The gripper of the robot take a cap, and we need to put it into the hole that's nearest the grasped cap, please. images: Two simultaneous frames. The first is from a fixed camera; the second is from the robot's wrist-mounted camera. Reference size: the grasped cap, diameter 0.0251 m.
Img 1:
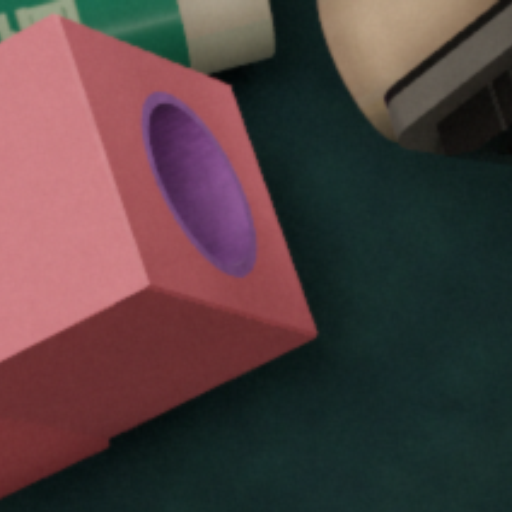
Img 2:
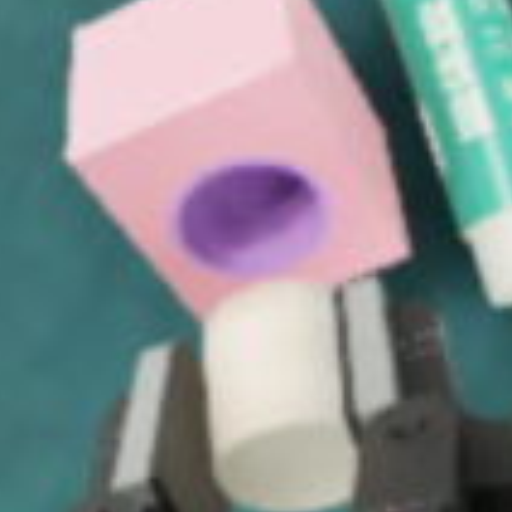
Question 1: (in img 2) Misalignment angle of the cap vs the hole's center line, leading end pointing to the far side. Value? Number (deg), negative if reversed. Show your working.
Leading end at (282, 332)
20 mm back along its center line: (295, 437)
If it were straight, that would be at (295, 434)
The difference has a component of 3.0 px to the far side
At about 4.04 px/mm, that's 3.0 / 4.04 = 0.7 mm
Its tail end leans asin(0.7 / 20) = 2° that way, so its leading end points to the near side
Answer: -2
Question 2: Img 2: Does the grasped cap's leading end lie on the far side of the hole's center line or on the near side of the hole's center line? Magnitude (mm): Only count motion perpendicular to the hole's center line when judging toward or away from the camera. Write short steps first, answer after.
Img 2: leading end at (282, 332), hole at (251, 219)
Img 1: leading end at (362, 61), hole at (200, 184)
Let g be the gap along the axis, d the offset away from img 2's camera, and s the offset to the right in img 2
s ≈ 3.1 mm
In img 2 it looks 18.2 mm out along the axis: 0.69 g + 0.73 d - 0.01 s = 18.2
In img 1 it looks 28.0 mm out along the axis: 0.93 g + 0.27 d + 0.25 s = 28.0
Solving: g = 30.4 mm, d = -3.7 mm
Answer: near side, 3.7 mm
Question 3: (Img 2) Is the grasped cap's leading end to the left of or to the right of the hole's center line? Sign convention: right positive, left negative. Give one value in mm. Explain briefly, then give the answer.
Leading end at (282, 332), hole at (251, 219)
Gap along the axis ≈ 30.4 mm
Pushed straight in, it lands at (266, 202)
Its miss has a component of 17.4 px right
Scale that way ≈ 5.68 px/mm
Offset = 17.4 / 5.68 = 3.1 mm
Answer: 3.1
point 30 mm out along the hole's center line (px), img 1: (377, 92)
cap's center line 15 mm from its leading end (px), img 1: (456, 14)
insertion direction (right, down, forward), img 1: [-0.81, 0.40, 0.42]
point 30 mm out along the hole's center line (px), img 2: (265, 348)
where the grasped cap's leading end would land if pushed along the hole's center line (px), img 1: (183, 155)
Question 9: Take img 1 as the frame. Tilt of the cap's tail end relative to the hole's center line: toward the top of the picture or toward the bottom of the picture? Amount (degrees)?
down, 1°
